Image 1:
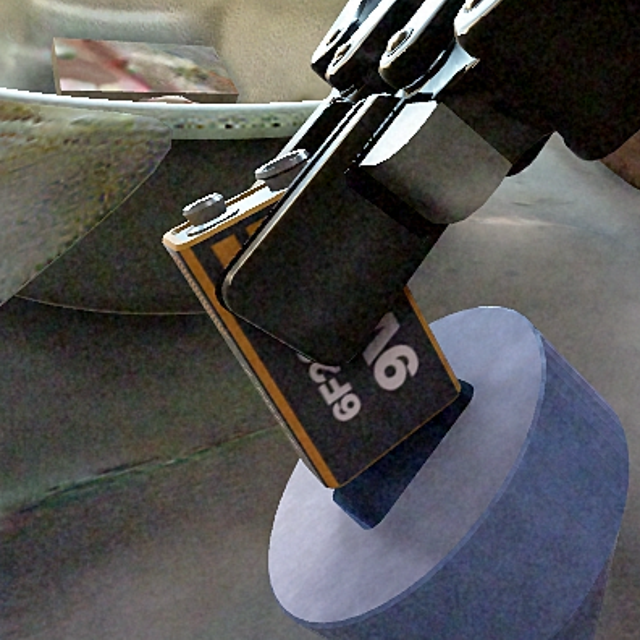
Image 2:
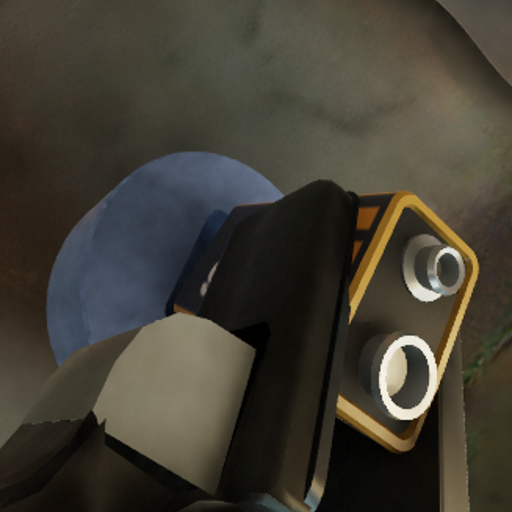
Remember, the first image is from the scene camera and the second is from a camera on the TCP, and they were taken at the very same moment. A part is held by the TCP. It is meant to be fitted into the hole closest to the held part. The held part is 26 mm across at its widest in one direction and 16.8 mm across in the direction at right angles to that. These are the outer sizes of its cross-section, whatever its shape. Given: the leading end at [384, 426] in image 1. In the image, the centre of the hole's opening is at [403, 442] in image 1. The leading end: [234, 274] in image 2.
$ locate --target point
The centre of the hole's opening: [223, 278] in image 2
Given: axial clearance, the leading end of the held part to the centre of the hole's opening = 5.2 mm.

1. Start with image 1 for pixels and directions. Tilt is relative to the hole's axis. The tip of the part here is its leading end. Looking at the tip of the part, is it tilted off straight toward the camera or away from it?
Toward
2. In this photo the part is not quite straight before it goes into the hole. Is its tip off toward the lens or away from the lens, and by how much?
Toward the lens, 2°
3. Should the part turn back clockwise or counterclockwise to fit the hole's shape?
counterclockwise
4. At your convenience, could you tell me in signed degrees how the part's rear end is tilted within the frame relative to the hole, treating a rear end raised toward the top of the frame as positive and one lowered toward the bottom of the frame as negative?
+17°
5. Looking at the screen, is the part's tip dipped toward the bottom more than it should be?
Yes
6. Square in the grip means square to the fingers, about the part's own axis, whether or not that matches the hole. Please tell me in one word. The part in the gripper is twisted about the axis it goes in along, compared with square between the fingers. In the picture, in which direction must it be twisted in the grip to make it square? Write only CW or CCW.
CW
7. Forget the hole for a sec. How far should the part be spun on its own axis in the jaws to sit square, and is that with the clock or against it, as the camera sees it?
2 degrees with the clock
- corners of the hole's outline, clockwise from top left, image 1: [430, 365], [480, 388], [370, 535], [327, 495]
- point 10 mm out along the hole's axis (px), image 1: [363, 410]
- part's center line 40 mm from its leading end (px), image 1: [267, 225]
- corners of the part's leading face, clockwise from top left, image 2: [237, 198], [293, 244], [231, 354], [166, 309]
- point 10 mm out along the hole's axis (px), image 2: [250, 270]
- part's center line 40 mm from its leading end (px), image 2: [376, 307]
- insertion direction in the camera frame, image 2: [-0.55, 0.38, 0.75]
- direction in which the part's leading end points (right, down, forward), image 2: [-0.44, 0.14, 0.89]
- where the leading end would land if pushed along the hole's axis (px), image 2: [221, 278]
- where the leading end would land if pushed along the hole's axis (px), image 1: [405, 442]
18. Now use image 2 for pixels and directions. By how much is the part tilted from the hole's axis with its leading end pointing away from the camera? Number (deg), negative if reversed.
11
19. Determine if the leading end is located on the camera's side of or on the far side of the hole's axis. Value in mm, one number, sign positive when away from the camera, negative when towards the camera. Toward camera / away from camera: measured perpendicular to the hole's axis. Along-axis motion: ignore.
-0.5
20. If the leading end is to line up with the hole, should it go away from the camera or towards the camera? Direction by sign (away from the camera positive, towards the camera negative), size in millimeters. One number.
0.5
